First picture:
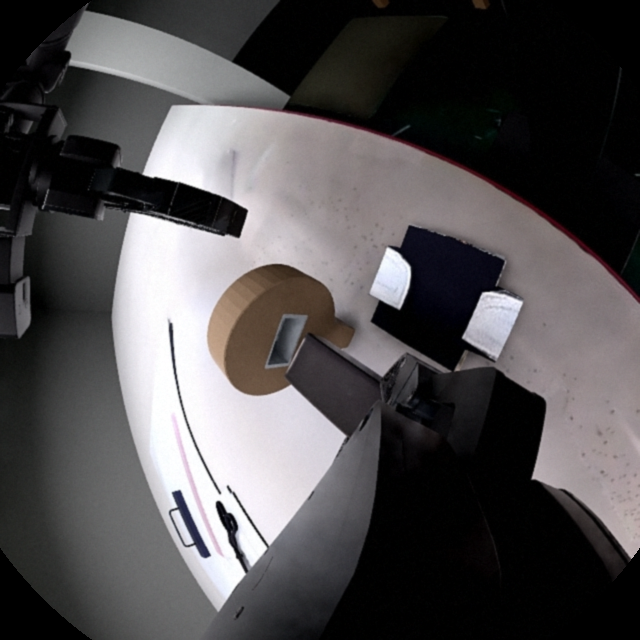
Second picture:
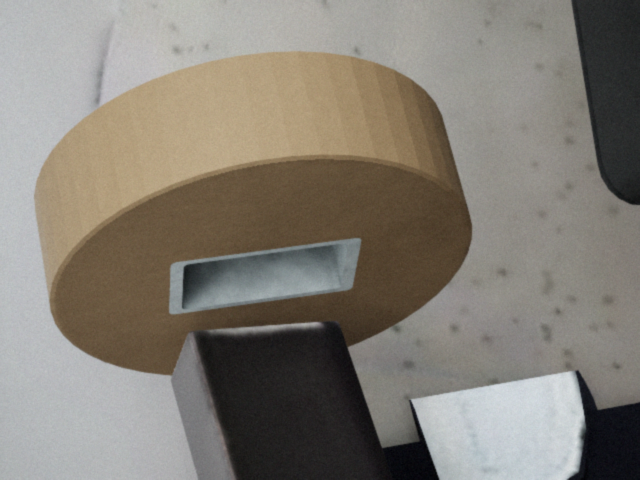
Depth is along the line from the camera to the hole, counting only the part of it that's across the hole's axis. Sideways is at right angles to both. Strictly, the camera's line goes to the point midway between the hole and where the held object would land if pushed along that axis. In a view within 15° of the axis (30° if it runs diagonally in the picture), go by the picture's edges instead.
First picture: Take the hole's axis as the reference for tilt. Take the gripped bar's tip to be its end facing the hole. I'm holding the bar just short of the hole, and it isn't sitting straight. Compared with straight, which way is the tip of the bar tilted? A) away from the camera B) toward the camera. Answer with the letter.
A
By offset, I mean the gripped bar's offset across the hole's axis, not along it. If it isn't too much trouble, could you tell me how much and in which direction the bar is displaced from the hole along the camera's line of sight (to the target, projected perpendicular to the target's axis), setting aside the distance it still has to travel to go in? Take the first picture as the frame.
10.1 mm away from the camera
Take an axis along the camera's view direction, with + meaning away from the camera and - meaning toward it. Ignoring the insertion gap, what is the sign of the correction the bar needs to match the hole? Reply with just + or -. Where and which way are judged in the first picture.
-
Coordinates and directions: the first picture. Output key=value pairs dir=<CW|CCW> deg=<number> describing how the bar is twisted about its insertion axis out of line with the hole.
dir=CW deg=13
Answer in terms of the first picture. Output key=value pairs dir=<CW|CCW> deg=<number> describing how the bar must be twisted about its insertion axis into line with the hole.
dir=CCW deg=13
